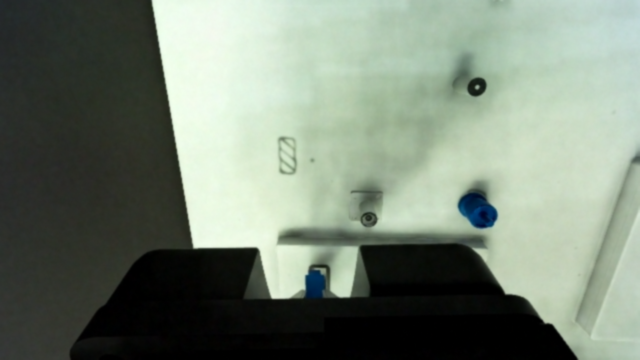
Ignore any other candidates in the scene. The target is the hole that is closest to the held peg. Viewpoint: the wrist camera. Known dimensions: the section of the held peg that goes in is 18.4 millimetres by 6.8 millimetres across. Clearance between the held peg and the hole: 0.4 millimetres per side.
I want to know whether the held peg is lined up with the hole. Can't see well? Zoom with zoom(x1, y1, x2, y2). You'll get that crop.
zoom(280, 230, 380, 330)
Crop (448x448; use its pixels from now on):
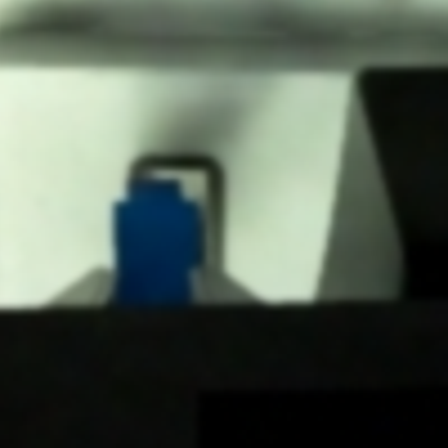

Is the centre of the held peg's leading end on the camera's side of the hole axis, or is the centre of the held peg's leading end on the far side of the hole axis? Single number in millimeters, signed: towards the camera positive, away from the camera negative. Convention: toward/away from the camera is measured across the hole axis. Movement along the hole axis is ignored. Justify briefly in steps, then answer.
Leading end at [154, 249], hole at [176, 235]
Gap along the axis ≈ 6.4 mm
Pushed straight in, it lands at [157, 216]
Its miss has a component of 16.7 px towards the camera
Scale that way ≈ 6.41 px/mm
Offset = 16.7 / 6.41 = 2.6 mm
Final answer: +2.6

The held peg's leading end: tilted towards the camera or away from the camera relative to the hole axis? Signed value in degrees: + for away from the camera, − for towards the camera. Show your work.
If it were straight, the held peg would be seen about 39° from end-on
It's seen about 25° from end-on
Its back end leans 39 - 25 = 14° towards the camera, so its leading end points away from the camera
Final answer: +14

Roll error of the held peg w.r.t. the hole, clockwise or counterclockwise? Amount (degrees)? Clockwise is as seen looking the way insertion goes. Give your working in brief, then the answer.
Across its leading end, its midline runs from [127, 250] to [181, 249]
Matched to the hole, that would run from [127, 250] to [181, 249]
So it's rolled about 0°
Final answer: 0°

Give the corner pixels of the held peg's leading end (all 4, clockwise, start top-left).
[126, 179], [181, 178], [182, 318], [128, 320]

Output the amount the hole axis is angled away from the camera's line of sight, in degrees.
38°

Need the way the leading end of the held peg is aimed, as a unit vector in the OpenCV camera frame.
[-0.03, -0.12, 0.99]

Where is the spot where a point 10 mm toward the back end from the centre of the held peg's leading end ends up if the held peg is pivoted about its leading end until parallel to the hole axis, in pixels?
[149, 306]
